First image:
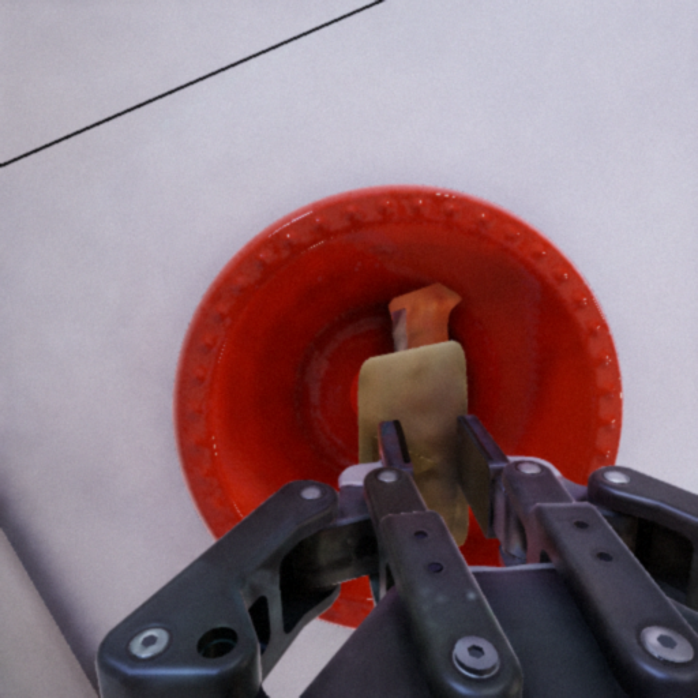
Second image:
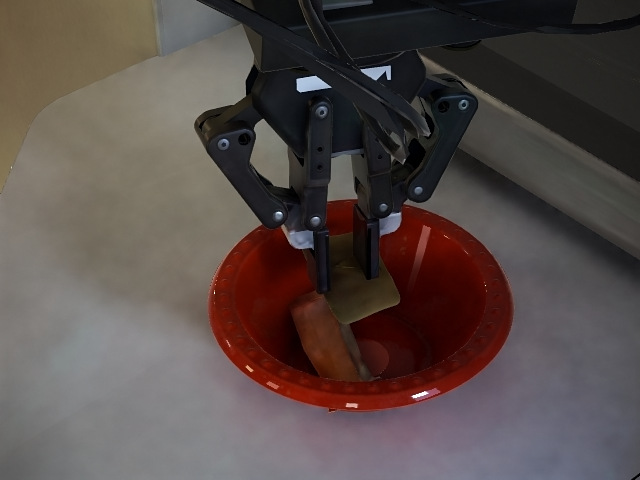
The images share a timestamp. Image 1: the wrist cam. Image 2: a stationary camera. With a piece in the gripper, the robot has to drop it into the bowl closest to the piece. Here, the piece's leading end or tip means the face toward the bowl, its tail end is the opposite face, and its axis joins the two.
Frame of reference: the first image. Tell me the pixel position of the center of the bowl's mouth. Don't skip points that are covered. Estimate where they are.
(406, 414)
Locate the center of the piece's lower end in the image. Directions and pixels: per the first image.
(413, 446)
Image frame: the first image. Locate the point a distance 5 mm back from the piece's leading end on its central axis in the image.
(416, 450)
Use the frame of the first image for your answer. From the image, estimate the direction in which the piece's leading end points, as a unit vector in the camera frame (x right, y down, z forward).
[-0.08, -0.09, 0.99]
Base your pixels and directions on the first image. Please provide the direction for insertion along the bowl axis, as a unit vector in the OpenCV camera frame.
[-0.07, -0.07, 1.00]
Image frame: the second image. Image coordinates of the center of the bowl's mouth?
(360, 291)
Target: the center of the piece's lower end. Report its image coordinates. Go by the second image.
(351, 277)
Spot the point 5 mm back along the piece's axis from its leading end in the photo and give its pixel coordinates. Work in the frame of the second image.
(351, 269)
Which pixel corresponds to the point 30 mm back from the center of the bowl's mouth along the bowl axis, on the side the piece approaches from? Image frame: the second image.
(361, 244)
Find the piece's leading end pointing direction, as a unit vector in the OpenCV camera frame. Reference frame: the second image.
[0.03, 0.78, 0.63]
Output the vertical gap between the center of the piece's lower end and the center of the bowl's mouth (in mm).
1.0 mm
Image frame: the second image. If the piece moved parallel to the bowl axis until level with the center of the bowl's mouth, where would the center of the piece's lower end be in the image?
(351, 278)
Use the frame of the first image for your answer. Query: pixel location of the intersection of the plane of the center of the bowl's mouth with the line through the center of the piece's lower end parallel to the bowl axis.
(412, 445)
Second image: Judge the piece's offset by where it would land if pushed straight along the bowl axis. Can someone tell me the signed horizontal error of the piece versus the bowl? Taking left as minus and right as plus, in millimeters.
-4.8 mm
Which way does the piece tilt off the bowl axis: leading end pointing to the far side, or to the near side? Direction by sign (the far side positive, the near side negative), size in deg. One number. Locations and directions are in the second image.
-1
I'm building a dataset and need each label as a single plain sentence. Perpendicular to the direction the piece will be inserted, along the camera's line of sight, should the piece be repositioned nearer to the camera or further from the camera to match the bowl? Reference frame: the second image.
It should be repositioned nearer to the camera.
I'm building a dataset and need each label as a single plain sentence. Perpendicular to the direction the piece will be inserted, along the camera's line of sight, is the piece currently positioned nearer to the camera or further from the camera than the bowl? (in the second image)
It is positioned further from the camera.
